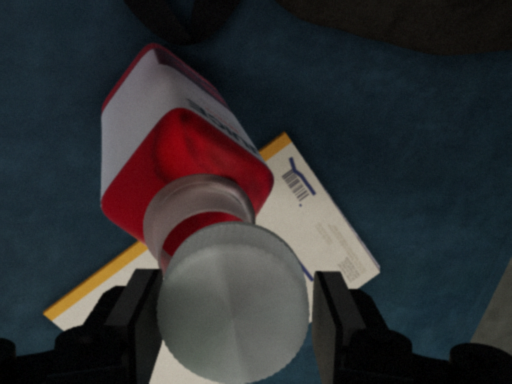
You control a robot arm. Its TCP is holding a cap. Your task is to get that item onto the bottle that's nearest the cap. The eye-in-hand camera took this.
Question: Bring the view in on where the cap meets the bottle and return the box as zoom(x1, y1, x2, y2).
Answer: zoom(130, 150, 360, 380)
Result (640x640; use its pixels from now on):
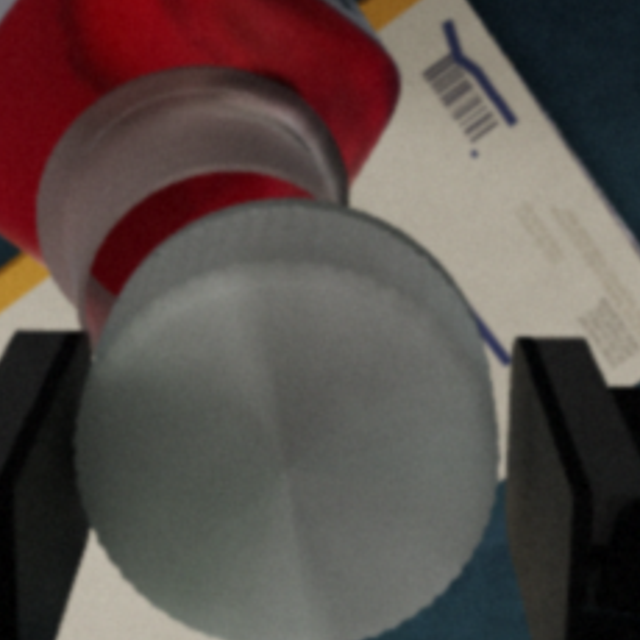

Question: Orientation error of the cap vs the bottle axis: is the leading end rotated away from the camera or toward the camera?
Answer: Away

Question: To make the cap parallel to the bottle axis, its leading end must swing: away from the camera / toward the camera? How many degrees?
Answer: 15° toward

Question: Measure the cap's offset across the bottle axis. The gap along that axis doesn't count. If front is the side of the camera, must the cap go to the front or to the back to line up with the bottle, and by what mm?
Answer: To the back, 2.1 mm.

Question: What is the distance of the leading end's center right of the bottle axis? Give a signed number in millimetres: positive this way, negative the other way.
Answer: 4.0

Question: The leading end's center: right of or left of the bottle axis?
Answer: Right

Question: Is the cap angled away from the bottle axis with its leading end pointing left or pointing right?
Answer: Right

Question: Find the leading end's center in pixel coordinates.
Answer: (294, 384)

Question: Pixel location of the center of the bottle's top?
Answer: (223, 293)

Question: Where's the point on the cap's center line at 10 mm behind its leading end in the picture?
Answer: (291, 427)

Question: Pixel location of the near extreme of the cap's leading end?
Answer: (240, 202)

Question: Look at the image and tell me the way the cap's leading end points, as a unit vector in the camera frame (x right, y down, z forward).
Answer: [-0.01, -0.25, 0.97]

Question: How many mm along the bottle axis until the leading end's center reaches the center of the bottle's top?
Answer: 23.8 mm

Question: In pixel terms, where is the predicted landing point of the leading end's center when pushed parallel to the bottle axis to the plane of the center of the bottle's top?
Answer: (250, 267)

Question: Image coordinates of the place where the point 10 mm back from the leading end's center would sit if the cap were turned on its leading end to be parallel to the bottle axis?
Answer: (315, 442)
